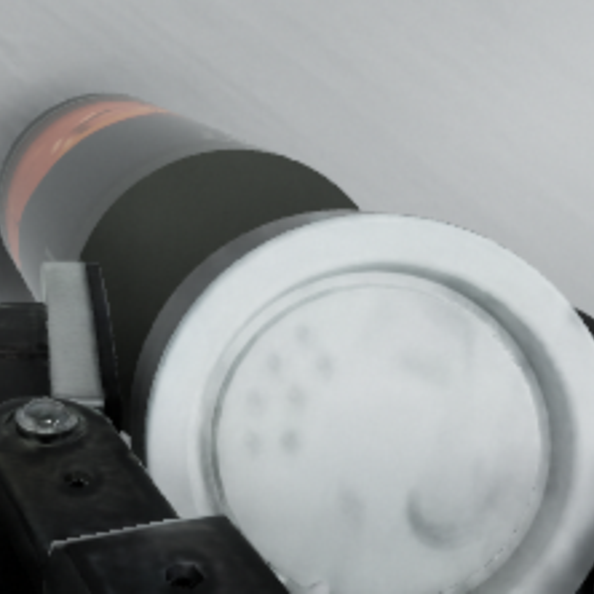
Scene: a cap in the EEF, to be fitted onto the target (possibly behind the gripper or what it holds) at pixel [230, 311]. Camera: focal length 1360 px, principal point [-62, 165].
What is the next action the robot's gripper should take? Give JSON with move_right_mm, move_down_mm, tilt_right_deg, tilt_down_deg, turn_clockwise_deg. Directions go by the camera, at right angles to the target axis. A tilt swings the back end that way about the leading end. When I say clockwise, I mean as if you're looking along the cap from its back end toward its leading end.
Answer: {"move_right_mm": 0.1, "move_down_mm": -0.5, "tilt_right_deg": 5, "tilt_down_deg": 8, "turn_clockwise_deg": 0}

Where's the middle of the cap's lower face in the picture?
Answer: [343, 422]

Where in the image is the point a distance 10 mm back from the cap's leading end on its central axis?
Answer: [374, 445]

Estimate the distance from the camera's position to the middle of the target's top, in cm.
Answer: 17.3 cm

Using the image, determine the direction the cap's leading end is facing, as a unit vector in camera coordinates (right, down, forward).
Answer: [0.03, -0.01, 1.00]

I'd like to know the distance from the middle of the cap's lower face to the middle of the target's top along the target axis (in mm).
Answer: 39.9 mm

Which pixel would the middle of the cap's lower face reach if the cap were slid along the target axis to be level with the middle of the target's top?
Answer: [229, 315]

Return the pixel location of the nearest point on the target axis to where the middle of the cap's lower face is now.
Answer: [345, 417]

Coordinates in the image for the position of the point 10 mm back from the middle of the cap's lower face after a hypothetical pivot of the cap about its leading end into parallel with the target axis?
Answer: [384, 461]
